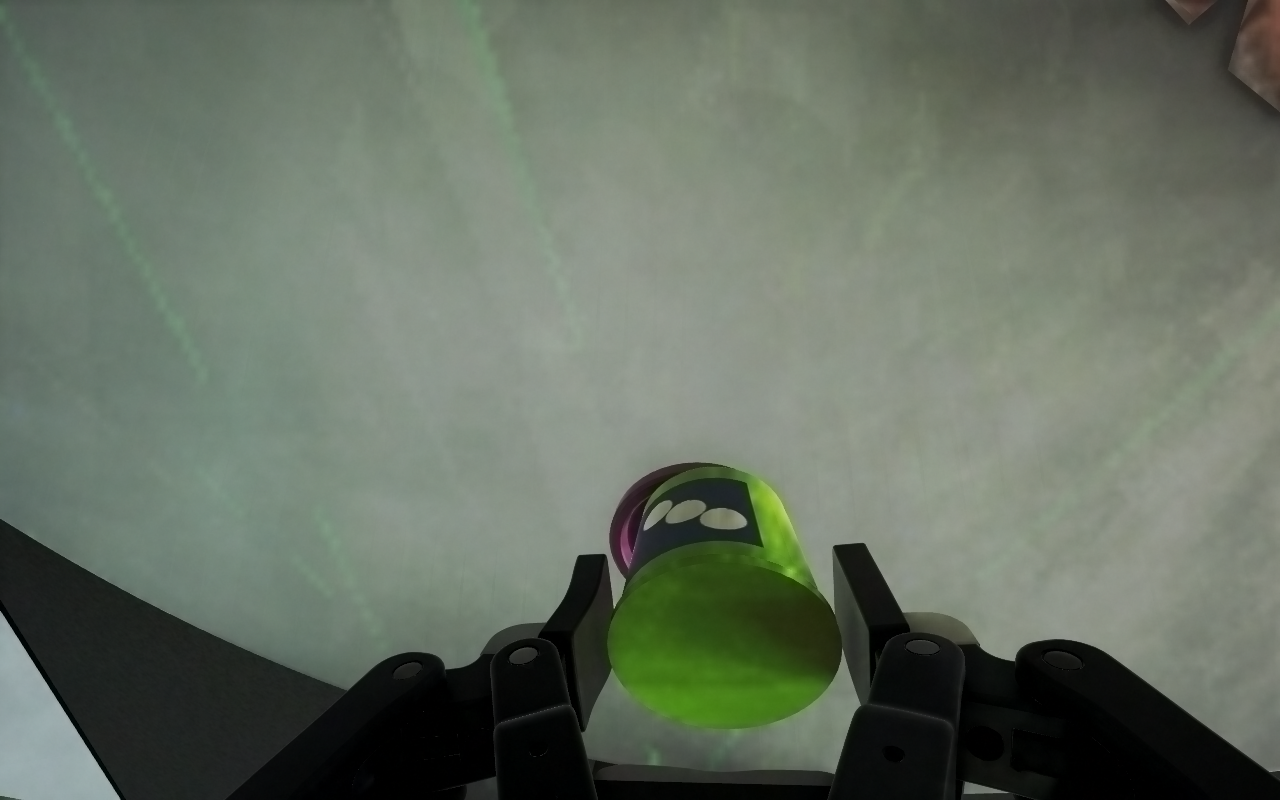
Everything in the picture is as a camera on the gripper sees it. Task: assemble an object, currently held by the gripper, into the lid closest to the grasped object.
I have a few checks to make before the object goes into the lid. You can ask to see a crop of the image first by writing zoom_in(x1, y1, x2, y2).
zoom_in(530, 270, 970, 710)
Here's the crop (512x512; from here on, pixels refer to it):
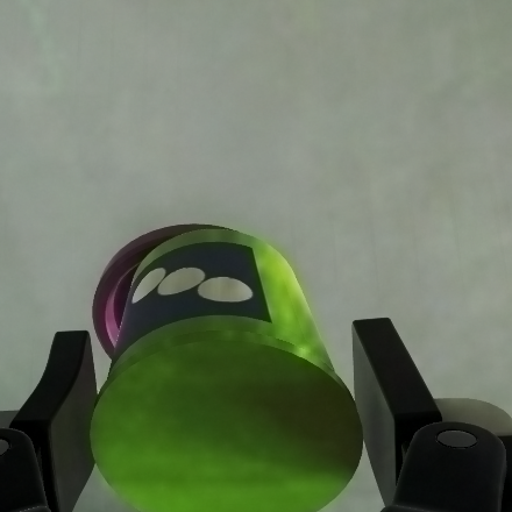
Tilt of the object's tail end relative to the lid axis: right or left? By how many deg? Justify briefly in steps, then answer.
Leading end at (213, 293)
30 mm back along its center line: (213, 382)
If it were straight, that would be at (200, 385)
The difference has a component of 12.7 px right
At about 5.19 px/mm, that's 12.7 / 5.19 = 2.4 mm
Its tail end leans asin(2.4 / 30) = 5° that way, so its leading end points left
Answer: 5° right
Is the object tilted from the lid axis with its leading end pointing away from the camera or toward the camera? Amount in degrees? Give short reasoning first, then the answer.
If it were straight, the object would be seen about 37° from end-on
It's seen about 35° from end-on
Its tail end leans 37 - 35 = 2° toward the camera, so its leading end points away from the camera
Answer: 2° away
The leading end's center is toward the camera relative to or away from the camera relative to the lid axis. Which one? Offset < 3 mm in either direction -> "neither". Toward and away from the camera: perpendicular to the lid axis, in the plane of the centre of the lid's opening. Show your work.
Leading end at (213, 293), lid at (195, 324)
Gap along the axis ≈ 2.3 mm
Pushed straight in, it lands at (214, 287)
Its miss has a component of 39.4 px toward the camera
Scale that way ≈ 3.44 px/mm
Offset = 39.4 / 3.44 = 11.5 mm
Answer: Toward
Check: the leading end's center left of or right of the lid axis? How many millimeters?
3.0 mm right
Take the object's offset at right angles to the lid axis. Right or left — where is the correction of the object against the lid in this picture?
Left
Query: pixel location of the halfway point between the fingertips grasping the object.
(223, 364)
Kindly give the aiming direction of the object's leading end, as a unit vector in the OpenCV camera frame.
[0.09, -0.42, 0.90]
